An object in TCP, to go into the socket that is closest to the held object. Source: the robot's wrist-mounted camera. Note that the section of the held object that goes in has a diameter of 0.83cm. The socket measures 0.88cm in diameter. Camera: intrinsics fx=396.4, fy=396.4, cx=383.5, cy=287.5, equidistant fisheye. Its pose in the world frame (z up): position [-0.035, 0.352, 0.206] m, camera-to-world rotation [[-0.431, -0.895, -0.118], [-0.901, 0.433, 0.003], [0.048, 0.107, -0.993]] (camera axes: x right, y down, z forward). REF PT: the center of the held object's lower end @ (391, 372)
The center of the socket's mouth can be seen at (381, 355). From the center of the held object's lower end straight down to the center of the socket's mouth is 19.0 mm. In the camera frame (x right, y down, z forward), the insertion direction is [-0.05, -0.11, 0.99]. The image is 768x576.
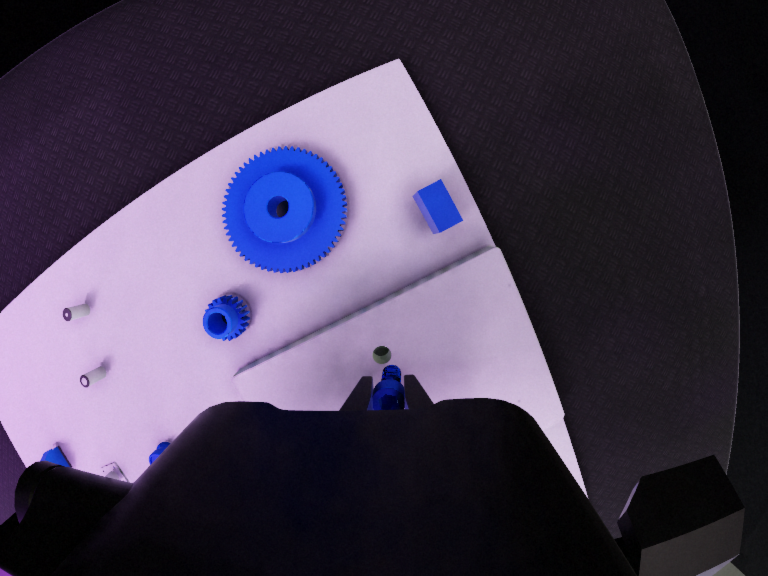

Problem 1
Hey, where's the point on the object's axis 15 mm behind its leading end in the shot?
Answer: (389, 388)
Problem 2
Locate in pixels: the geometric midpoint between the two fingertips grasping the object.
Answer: (385, 385)
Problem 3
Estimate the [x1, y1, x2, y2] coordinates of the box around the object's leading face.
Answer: [382, 364, 401, 381]
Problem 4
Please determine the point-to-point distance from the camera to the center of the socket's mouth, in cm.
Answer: 19.3 cm
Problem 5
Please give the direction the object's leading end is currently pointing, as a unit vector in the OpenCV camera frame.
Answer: [0.07, -0.21, 0.97]
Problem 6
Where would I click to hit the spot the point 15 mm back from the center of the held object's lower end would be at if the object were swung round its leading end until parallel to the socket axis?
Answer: (394, 384)
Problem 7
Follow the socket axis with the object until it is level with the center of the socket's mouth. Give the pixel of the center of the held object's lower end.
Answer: (389, 360)
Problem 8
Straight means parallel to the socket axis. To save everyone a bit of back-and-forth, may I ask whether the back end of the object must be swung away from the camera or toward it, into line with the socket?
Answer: Toward
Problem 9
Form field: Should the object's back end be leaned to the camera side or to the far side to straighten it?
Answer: The back end should be leaned 5° to the camera side.
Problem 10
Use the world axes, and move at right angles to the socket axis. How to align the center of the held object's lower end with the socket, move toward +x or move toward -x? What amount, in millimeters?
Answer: 4 mm +x
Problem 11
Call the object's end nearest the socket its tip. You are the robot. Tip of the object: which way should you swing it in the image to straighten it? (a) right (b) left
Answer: b
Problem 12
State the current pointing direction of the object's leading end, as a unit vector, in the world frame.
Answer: [0.04, -0.16, -0.99]
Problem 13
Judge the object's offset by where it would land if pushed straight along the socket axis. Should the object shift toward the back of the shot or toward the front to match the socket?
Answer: Toward the front
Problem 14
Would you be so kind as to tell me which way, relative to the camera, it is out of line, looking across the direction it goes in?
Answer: Away from the camera
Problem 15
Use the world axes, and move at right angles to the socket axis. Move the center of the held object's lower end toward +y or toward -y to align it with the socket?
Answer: +y
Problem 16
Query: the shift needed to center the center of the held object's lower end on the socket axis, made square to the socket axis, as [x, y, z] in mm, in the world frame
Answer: [4.1, 2.0, 0.0]
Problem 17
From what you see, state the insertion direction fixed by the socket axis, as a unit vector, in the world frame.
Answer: [0.00, 0.00, -1.00]
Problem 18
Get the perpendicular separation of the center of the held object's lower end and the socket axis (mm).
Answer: 5
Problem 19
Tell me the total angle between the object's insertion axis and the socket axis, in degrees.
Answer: 9
